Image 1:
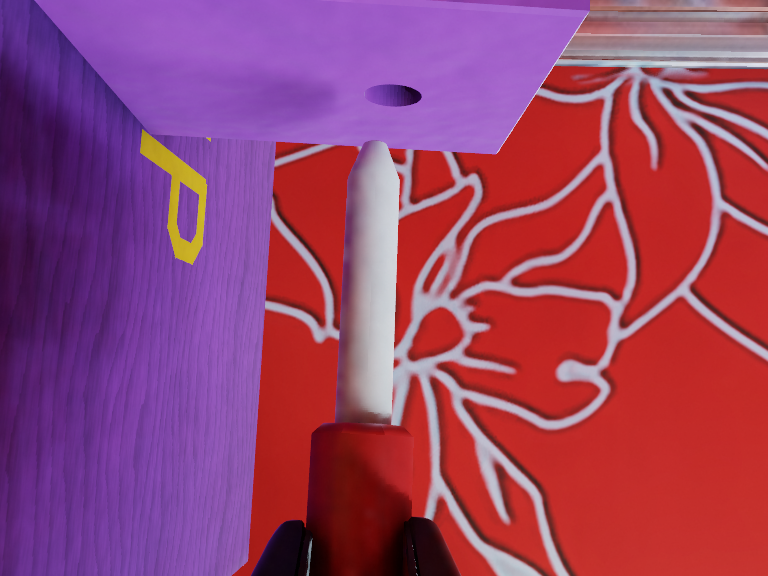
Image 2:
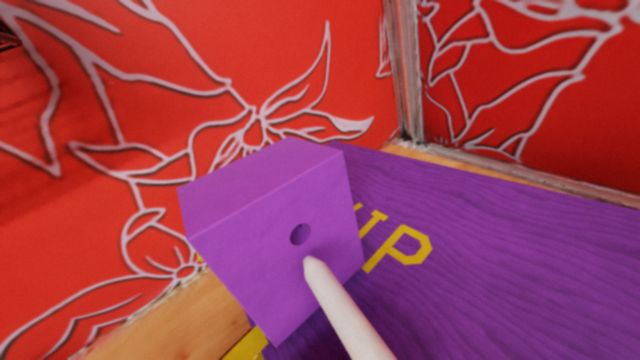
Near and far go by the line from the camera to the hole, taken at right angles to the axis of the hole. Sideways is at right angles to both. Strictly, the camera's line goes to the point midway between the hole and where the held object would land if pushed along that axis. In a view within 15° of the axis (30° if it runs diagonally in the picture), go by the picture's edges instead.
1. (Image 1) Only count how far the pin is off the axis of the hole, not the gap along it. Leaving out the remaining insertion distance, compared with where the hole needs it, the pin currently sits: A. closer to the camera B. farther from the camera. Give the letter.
A
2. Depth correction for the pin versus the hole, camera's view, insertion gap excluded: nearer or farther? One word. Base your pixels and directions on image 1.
farther
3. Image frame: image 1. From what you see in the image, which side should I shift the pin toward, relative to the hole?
The right
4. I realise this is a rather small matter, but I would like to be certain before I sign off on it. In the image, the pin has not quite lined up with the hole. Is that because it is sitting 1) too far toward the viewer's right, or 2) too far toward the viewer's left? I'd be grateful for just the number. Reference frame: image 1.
2
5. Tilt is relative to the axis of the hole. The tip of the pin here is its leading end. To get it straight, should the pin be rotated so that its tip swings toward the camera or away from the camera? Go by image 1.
Toward the camera
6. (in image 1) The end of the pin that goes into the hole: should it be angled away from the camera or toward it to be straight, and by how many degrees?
Toward the camera, 7°
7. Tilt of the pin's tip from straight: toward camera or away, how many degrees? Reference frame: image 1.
Away, 7°
